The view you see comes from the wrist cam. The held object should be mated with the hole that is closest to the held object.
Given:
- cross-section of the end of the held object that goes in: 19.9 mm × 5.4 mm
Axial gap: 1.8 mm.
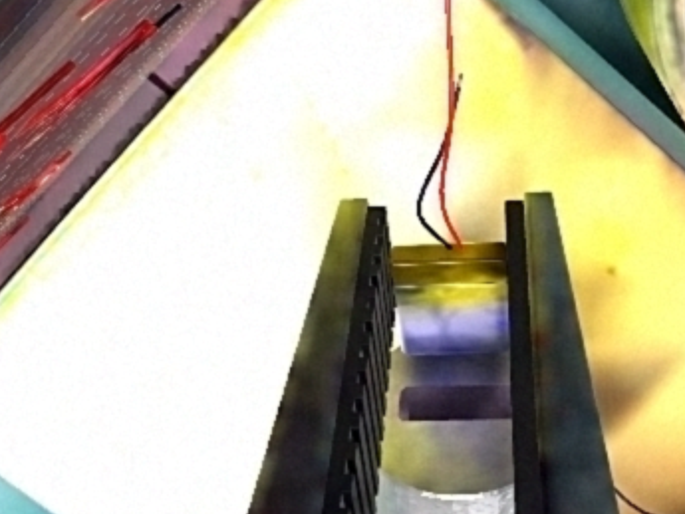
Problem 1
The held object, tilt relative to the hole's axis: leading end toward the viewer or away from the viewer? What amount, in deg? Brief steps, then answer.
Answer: If it were straight, the held object would be seen about 46° from end-on
It's seen about 29° from end-on
Its tail end leans 46 - 29 = 17° toward the viewer, so its leading end points away from the viewer
Answer: away, 17°
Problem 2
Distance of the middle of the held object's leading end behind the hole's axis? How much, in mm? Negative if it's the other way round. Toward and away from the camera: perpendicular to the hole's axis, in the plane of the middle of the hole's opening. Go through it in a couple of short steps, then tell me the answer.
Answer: Leading end at (457, 342), hole at (463, 402)
Gap along the axis ≈ 1.8 mm
Pushed straight in, it lands at (458, 349)
Its miss has a component of 53.5 px away from the viewer
Scale that way ≈ 4.33 px/mm
Offset = 53.5 / 4.33 = 12.4 mm
Answer: +12.4
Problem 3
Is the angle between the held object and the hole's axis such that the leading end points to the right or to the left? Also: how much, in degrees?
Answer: right, 1°
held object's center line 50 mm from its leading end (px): (440, 170)
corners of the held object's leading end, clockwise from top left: (403, 330), (512, 326), (513, 354), (402, 357)
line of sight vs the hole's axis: 42°
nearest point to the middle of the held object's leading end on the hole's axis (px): (462, 395)
